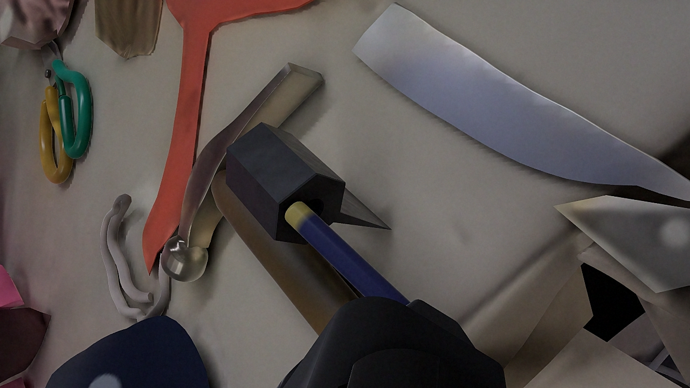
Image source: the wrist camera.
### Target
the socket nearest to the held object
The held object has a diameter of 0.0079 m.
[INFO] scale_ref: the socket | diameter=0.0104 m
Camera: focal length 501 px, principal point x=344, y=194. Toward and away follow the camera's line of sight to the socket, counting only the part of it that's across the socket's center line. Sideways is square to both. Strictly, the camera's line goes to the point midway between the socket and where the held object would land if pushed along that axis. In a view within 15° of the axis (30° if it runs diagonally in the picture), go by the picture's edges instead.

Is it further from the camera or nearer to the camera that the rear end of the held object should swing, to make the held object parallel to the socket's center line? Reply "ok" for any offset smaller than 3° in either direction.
nearer
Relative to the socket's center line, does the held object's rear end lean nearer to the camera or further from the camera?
further
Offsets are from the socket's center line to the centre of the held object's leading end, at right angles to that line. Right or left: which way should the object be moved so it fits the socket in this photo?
right
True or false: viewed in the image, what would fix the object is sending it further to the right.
True
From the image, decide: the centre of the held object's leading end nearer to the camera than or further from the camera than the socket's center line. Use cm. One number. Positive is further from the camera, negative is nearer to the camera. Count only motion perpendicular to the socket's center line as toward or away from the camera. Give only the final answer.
-0.97
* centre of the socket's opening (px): x=311, y=211
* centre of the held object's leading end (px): x=292, y=209
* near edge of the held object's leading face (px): x=288, y=205
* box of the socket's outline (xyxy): [298, 198, 323, 224]
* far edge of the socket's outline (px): x=317, y=218
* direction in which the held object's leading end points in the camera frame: [-0.70, -0.62, 0.37]
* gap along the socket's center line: 0.17 cm
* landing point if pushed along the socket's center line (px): x=289, y=206
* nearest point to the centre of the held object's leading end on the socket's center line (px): x=313, y=214
